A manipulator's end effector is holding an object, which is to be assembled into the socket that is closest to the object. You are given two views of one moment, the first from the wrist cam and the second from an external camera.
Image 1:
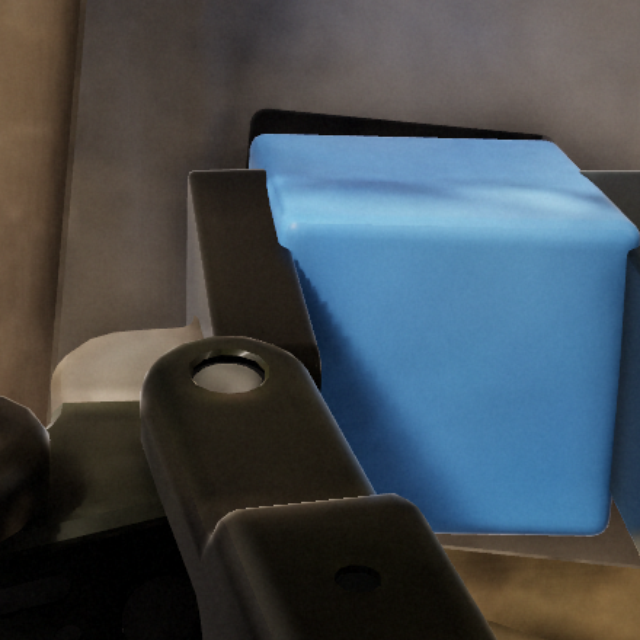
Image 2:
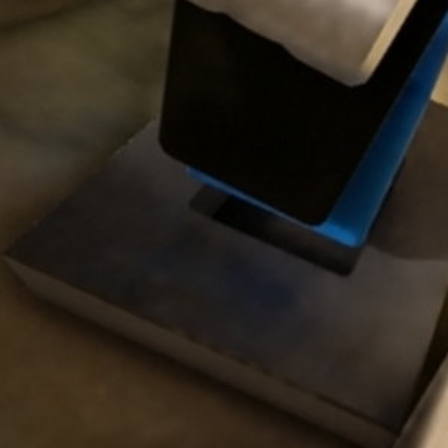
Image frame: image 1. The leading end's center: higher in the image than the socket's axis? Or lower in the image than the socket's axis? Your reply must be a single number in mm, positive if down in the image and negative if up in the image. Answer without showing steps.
-0.3
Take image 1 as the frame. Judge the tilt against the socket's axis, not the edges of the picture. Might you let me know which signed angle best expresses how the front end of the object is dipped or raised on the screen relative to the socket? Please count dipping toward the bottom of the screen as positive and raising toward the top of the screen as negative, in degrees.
-5°
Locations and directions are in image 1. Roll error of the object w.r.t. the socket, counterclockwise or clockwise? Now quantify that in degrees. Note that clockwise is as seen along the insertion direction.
counterclockwise, 3°
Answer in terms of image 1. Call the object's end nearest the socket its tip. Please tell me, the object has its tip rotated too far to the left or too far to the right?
Too far to the left.
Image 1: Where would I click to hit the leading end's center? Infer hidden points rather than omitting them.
[393, 272]
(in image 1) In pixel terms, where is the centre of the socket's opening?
[388, 262]
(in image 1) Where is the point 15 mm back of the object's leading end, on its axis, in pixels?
[421, 325]
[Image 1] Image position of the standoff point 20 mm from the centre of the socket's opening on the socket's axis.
[404, 314]
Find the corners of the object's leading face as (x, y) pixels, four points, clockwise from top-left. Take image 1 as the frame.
[249, 129], [557, 137], [531, 409], [235, 403]
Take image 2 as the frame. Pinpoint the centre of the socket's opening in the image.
[308, 179]
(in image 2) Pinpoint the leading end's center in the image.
[309, 156]
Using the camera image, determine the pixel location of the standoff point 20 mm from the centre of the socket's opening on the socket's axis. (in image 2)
[319, 90]
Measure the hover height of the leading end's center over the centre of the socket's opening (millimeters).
5.6 mm
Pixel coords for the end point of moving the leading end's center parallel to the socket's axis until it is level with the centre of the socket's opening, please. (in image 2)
[307, 178]
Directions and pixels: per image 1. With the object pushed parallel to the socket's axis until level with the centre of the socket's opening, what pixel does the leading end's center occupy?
[389, 259]
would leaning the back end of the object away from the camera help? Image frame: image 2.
no
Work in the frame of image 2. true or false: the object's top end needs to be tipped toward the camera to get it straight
true
